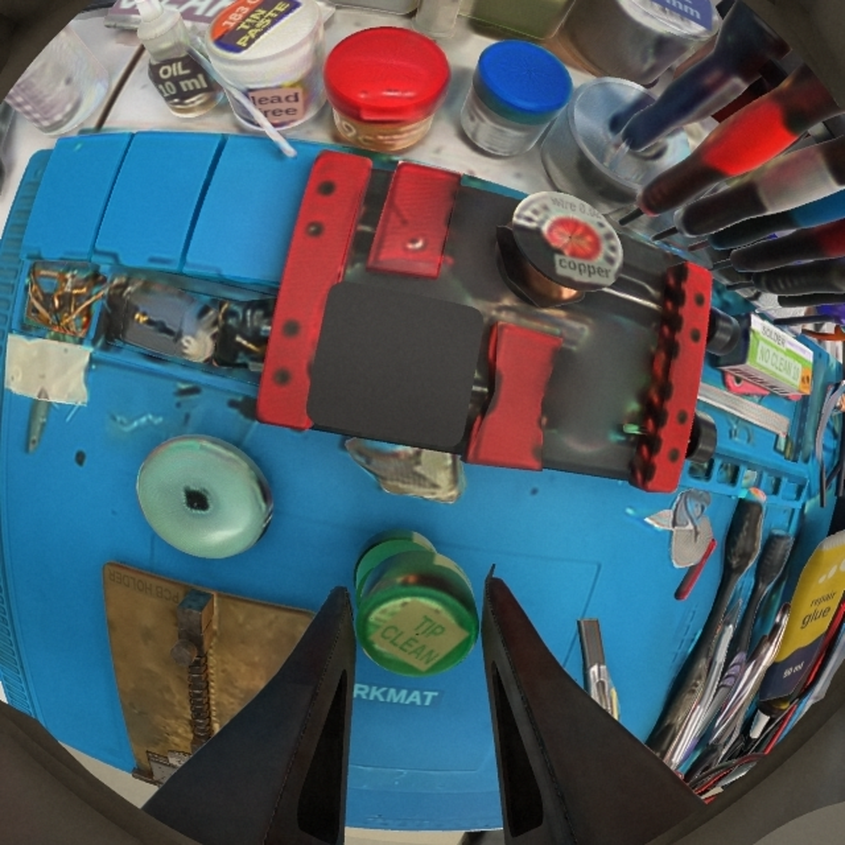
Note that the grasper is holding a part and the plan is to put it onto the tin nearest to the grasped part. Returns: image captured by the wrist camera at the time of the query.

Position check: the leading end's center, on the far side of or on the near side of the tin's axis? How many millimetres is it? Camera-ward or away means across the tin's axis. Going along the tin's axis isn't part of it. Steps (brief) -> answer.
Leading end at [417, 600], tin at [402, 599]
Gap along the axis ≈ 4.9 mm
Pushed straight on, it lands at [415, 592]
Its miss has a component of 4.8 px to the near side
Scale that way ≈ 3.07 px/mm
Offset = 4.8 / 3.07 = 1.6 mm
Answer: 1.6 mm to the near side
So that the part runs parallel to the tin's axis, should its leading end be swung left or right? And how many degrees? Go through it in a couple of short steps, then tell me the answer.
Leading end at [417, 600]
10 mm back along its center line: [417, 619]
If it were straight, that would be at [422, 618]
The difference has a component of 4.7 px left
At about 4.03 px/mm, that's 4.7 / 4.03 = 1.2 mm
Its back end leans asin(1.2 / 10) = 7° that way, so its leading end points right
Answer: 7° left
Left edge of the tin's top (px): [356, 607]
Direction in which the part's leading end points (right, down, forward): [0.00, -0.10, 1.00]
